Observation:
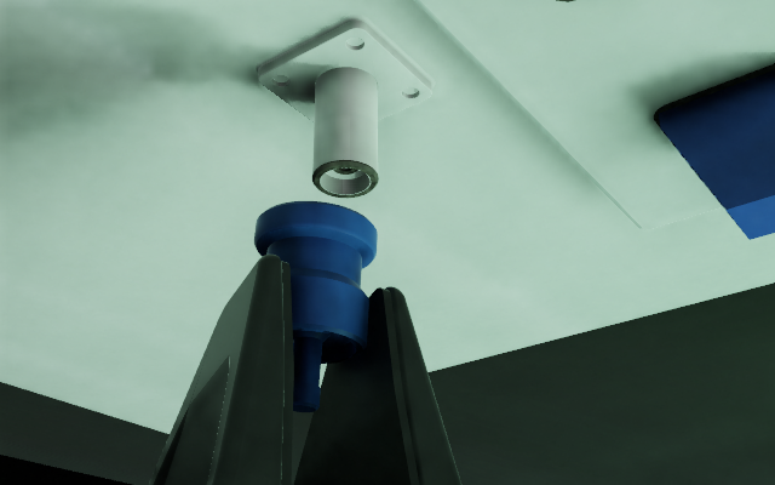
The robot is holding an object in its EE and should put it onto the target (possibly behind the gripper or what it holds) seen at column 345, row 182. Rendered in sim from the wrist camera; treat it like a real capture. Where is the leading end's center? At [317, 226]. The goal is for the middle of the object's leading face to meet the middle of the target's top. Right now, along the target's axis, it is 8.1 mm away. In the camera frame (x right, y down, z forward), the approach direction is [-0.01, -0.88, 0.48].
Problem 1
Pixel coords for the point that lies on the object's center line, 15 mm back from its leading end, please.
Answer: [307, 346]
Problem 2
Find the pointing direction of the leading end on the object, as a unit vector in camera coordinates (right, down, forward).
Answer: [0.04, -0.91, 0.42]
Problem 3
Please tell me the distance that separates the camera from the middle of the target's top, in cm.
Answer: 11.8 cm
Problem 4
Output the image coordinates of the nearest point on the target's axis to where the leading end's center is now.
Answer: [344, 238]
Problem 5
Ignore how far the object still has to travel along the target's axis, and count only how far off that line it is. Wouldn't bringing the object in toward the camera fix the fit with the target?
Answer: No
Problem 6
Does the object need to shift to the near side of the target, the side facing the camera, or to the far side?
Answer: far
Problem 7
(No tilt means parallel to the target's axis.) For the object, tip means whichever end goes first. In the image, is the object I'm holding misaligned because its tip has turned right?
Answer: Yes
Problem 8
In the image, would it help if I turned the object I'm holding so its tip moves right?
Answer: No
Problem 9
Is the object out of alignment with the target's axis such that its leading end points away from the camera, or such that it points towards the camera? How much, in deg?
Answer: 4 degrees towards
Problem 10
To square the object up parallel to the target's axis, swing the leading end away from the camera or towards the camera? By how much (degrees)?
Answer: 4 degrees away
